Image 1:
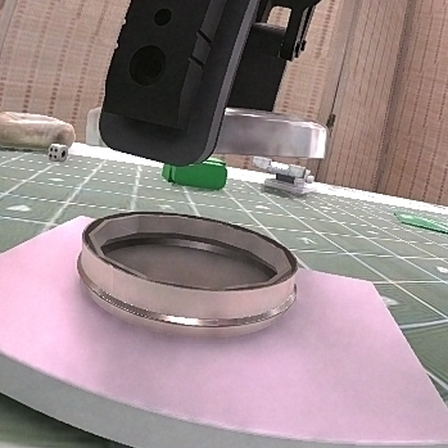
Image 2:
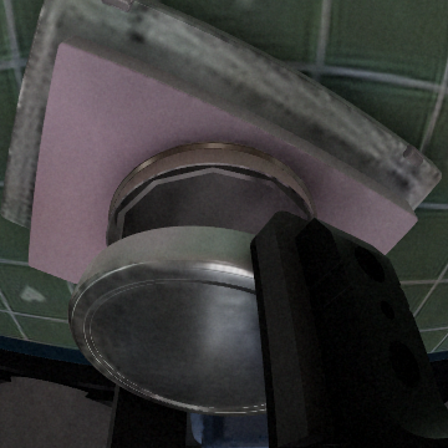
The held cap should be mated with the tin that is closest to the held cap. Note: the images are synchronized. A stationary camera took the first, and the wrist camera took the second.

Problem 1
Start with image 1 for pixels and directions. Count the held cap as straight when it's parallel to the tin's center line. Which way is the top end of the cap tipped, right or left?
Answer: It's tipped left.

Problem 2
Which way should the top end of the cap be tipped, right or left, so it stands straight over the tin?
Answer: It should be tipped right.

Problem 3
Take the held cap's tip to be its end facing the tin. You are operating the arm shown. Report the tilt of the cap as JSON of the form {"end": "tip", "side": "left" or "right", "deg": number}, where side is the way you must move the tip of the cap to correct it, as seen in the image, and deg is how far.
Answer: {"end": "tip", "side": "left", "deg": 7}
